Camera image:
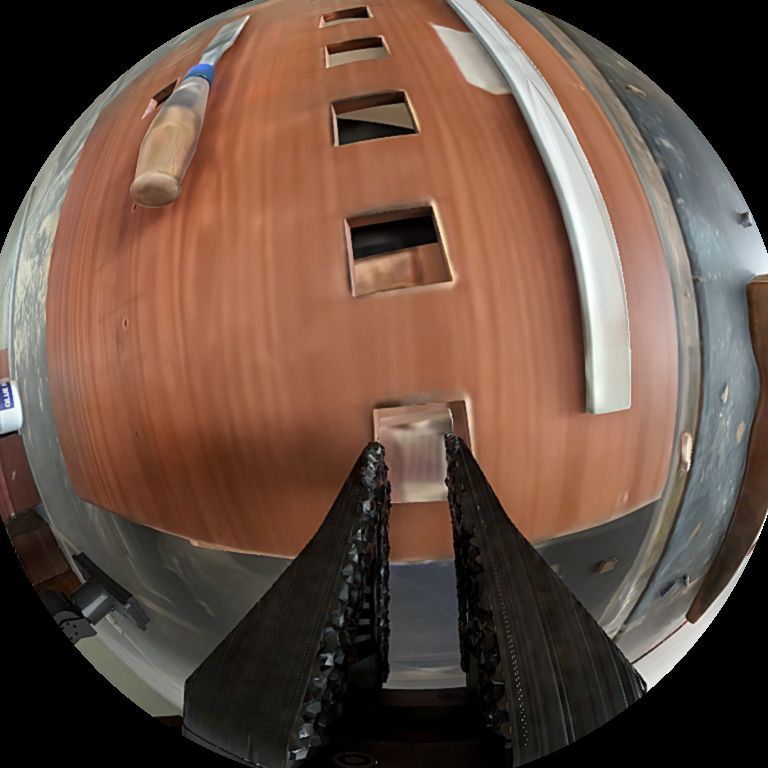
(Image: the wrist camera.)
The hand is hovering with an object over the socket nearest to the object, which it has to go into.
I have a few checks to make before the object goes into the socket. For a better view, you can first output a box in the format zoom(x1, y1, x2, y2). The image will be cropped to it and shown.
zoom(320, 330, 510, 520)
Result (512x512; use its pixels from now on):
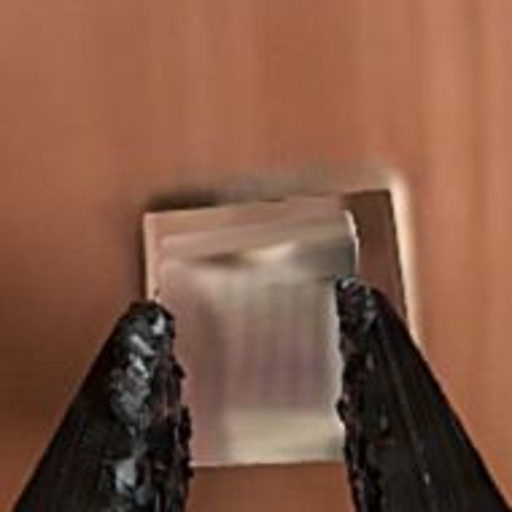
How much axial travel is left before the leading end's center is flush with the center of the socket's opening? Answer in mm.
11.5 mm
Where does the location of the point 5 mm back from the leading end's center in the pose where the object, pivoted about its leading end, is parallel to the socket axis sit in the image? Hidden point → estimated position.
(260, 352)
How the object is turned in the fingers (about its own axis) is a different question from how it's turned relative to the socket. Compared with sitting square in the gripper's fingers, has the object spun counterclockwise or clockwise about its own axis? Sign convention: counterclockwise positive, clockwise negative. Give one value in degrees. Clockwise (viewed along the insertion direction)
-1
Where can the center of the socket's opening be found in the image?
(274, 310)
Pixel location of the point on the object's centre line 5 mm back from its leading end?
(259, 363)
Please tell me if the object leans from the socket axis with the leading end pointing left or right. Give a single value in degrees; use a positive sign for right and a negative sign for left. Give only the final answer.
2
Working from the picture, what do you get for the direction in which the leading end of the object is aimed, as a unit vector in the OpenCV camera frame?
[0.09, -0.42, 0.90]
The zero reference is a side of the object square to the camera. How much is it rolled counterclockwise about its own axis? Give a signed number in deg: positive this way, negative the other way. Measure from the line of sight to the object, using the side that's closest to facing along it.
4
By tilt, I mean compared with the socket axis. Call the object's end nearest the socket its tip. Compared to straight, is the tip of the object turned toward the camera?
Yes
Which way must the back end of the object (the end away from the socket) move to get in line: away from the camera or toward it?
Toward it
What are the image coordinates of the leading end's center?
(259, 335)
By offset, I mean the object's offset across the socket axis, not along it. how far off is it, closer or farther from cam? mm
closer, 1.1 mm
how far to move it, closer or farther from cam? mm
farther, 1.1 mm
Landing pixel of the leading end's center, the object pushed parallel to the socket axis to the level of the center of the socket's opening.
(258, 303)
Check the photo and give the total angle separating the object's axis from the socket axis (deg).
18°
